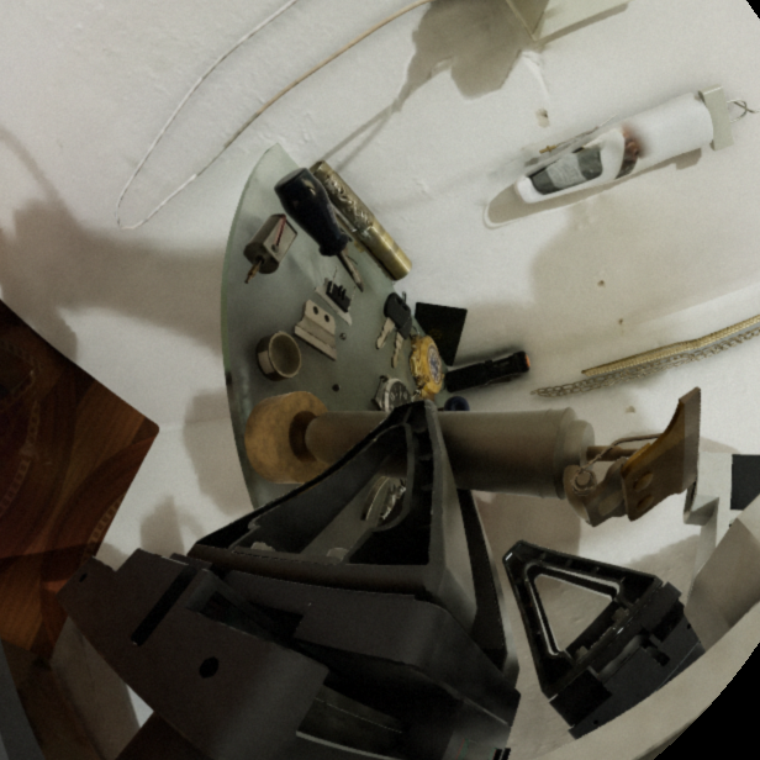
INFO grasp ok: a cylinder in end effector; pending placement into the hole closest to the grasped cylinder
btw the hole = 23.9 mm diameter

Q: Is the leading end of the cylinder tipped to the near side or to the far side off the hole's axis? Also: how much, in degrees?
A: 16° to the far side

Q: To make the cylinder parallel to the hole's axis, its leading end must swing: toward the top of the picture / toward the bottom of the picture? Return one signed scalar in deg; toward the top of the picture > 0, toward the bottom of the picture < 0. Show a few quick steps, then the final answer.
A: Leading end at [322, 436]
50 mm back along its center line: [409, 445]
If it were straight, that would be at [428, 421]
The difference has a component of 20.3 px toward the bottom of the picture
At about 2.81 px/mm, that's 20.3 / 2.81 = 7.2 mm
Its back end leans asin(7.2 / 50) = 8° that way, so its leading end points toward the top of the picture
Answer: -8
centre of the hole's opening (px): [307, 436]
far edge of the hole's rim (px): [324, 435]
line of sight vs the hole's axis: 49°
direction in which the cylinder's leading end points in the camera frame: [-0.53, 0.15, 0.83]
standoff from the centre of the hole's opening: 6.2 mm
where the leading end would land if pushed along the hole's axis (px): [312, 437]
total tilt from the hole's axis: 18°
